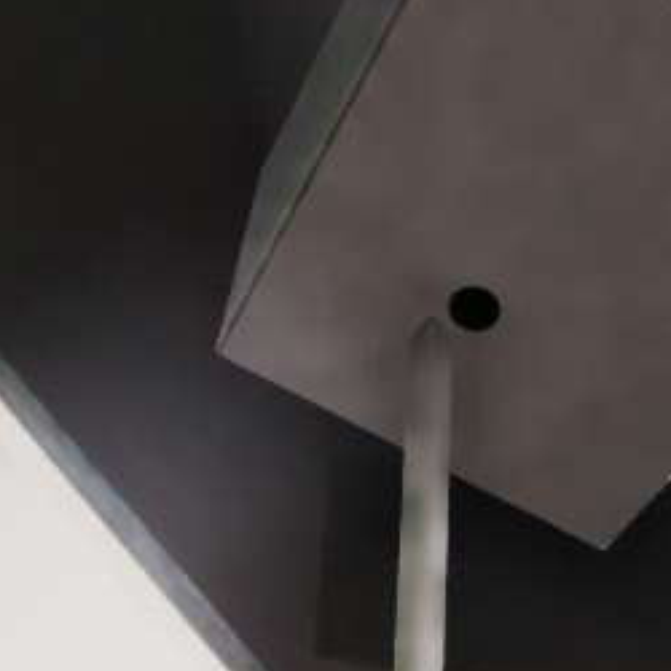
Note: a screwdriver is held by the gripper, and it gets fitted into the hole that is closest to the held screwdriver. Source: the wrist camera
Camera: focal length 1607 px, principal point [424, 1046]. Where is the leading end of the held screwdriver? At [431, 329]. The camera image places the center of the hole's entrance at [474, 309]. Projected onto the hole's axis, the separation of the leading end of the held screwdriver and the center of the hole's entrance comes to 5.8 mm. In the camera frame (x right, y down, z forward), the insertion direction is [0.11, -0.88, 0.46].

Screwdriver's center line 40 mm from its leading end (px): [422, 621]
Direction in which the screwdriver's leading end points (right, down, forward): [0.03, -0.90, 0.44]
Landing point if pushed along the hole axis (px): [437, 292]
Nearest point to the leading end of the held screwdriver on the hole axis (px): [469, 345]
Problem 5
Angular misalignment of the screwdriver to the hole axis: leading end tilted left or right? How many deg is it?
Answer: Left, 5°
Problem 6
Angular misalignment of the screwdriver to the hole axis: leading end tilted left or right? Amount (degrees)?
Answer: Left, 5°
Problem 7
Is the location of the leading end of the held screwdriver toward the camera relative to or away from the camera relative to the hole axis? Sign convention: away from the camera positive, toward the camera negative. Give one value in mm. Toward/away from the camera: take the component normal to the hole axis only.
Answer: -1.3
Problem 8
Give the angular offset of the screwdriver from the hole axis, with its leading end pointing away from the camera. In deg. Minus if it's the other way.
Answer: 0
